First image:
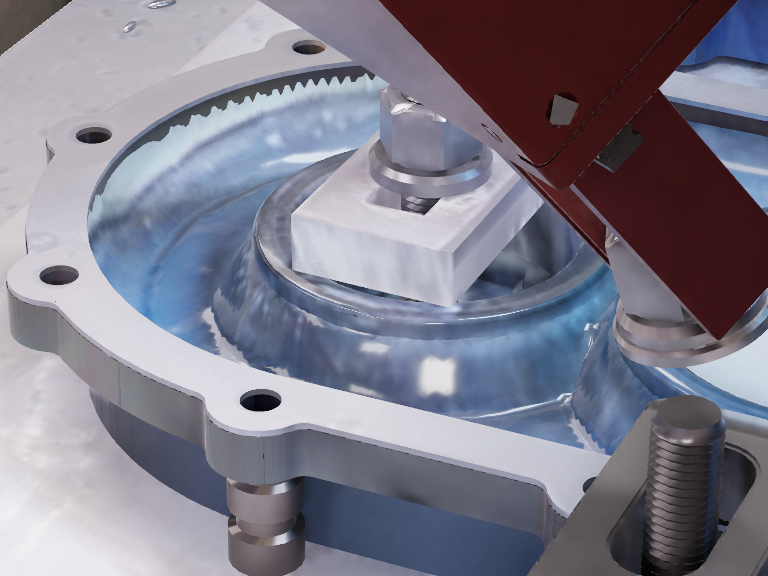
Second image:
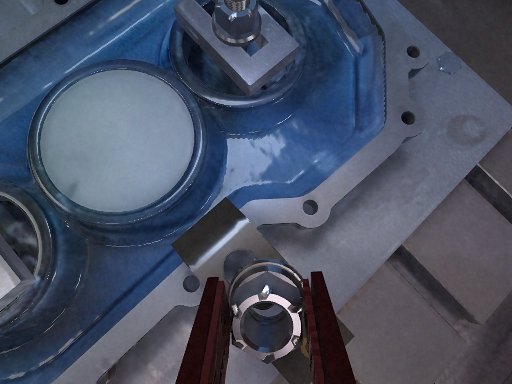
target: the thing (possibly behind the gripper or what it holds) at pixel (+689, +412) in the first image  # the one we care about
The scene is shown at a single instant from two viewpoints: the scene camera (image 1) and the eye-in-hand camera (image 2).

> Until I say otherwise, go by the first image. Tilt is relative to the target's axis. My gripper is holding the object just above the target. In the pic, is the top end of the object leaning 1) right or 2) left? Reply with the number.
2

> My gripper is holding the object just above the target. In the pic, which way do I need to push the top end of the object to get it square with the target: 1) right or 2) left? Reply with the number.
1
